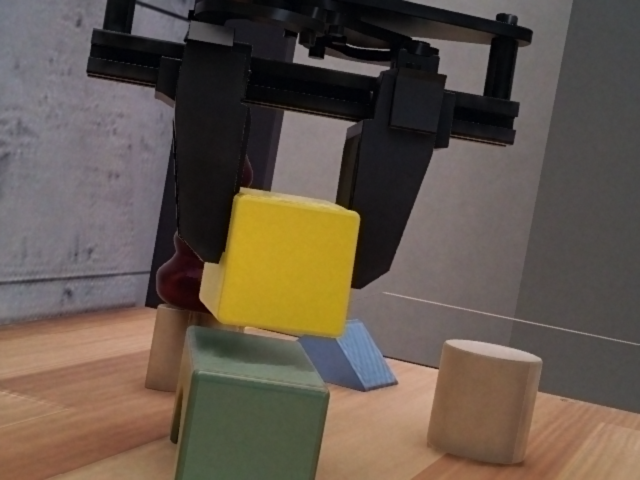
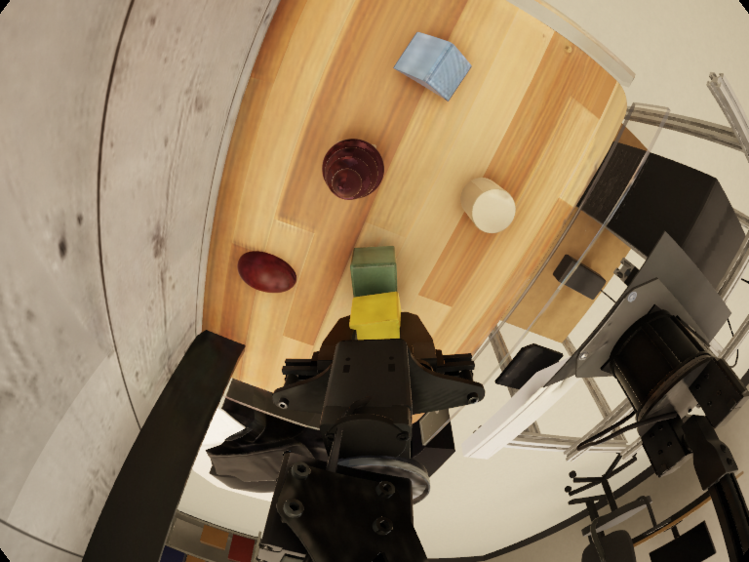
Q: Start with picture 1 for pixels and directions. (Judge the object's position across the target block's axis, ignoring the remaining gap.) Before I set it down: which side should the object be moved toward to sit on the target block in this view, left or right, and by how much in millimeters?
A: Left, 2.2 millimeters

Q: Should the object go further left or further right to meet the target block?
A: left

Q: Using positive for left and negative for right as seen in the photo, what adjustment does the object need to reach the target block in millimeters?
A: +2.2 mm
